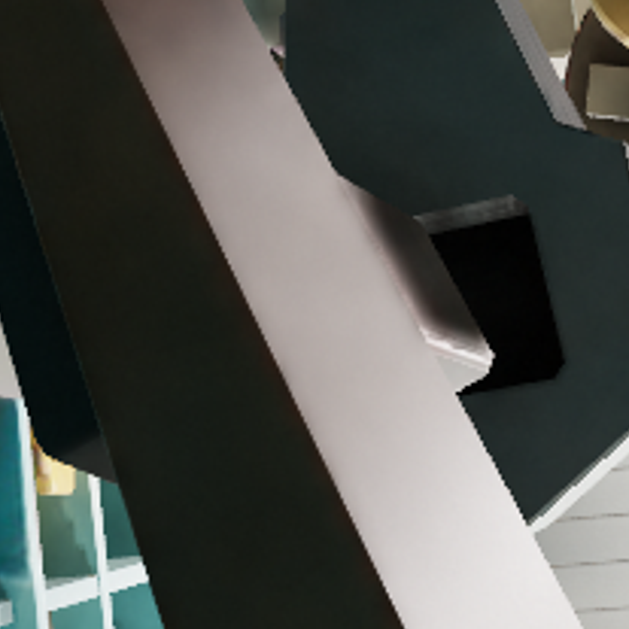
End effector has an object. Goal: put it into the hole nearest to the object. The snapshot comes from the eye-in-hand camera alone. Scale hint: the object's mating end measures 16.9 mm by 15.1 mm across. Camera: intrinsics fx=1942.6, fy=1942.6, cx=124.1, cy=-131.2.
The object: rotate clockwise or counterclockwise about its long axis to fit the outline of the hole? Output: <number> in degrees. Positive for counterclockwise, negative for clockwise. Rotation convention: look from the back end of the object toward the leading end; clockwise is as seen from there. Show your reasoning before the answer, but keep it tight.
Across its leading end, its midline runs from [298, 384] to [461, 289]
Matched to the hole, that would run from [289, 355] to [471, 318]
So it's rolled about 18° counterclockwise
So: -18
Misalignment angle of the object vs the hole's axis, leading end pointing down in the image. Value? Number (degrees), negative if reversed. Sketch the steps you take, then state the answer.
Leading end at [379, 337]
10 mm back along its center line: [342, 323]
If it were straight, that would be at [350, 337]
The difference has a component of 13.9 px up in the image
At about 12.48 px/mm, that's 13.9 / 12.48 = 1.1 mm
Its back end leans asin(1.1 / 10) = 6° that way, so its leading end points down in the image
So: 6
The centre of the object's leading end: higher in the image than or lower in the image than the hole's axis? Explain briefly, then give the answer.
Leading end at [379, 337], hole at [447, 302]
Gap along the axis ≈ 7.5 mm
Pushed straight in, it lands at [398, 337]
Its miss has a component of 34.4 px down in the image
Scale that way ≈ 11.39 px/mm
Offset = 34.4 / 11.39 = 3.0 mm
So: Lower
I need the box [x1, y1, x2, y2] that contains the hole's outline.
[334, 192, 568, 413]
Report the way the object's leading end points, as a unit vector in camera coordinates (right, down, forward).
[0.42, 0.32, 0.85]
